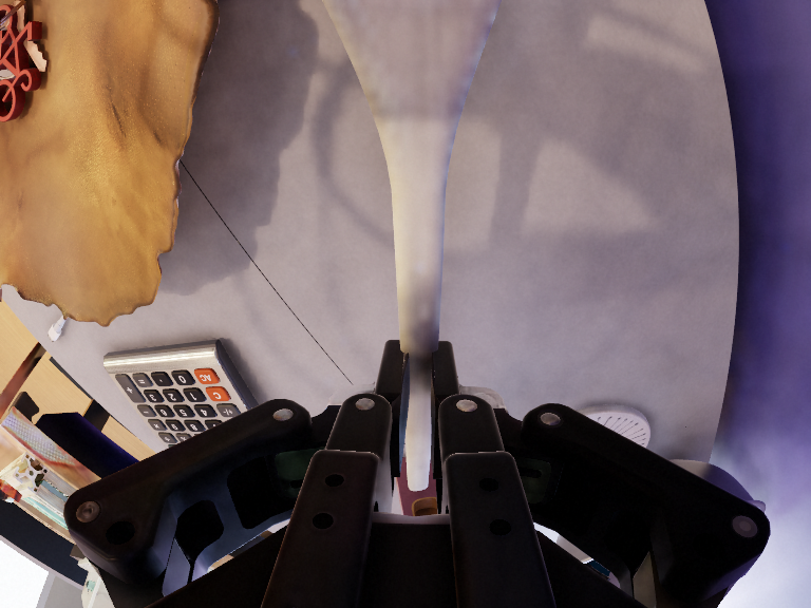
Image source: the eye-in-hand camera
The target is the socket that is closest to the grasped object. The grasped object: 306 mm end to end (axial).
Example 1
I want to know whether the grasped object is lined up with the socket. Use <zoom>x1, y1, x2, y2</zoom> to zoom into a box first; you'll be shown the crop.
<zoom>370, 460, 480, 570</zoom>
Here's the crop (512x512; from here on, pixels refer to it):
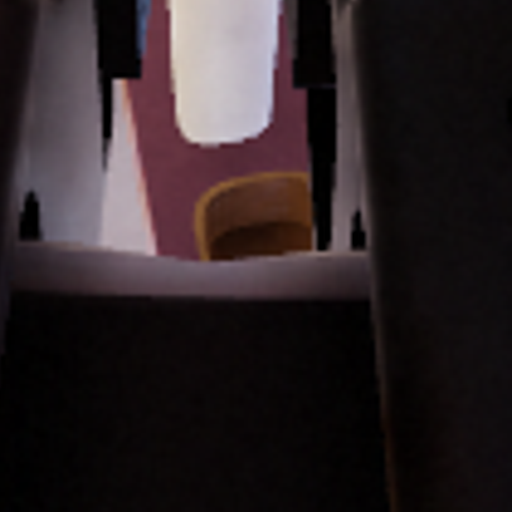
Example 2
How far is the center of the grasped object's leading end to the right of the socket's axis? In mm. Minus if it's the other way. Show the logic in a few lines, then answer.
Leading end at [222, 111], socket at [267, 229]
Gap along the axis ≈ 28.5 mm
Pushed straight in, it lands at [225, 209]
Its miss has a component of 42.5 px to the left
Scale that way ≈ 7.55 px/mm
Offset = 42.5 / 7.55 = 5.6 mm
Answer: -5.6
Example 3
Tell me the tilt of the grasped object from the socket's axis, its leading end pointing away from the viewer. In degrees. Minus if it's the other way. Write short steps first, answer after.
If it were straight, the grasped object would be seen about 28° from end-on
It's seen about 21° from end-on
Its rear end leans 28 - 21 = 7° toward the viewer, so its leading end points away from the viewer
Answer: 7
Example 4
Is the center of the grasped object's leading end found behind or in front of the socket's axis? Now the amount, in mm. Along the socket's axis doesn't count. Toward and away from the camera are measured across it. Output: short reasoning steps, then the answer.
Leading end at [222, 111], socket at [267, 229]
Gap along the axis ≈ 28.5 mm
Pushed straight in, it lands at [225, 209]
Its miss has a component of 19.9 px away from the viewer
Scale that way ≈ 6.63 px/mm
Offset = 19.9 / 6.63 = 3.0 mm
Answer: behind, 3.0 mm
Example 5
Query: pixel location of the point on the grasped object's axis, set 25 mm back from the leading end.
[222, 30]
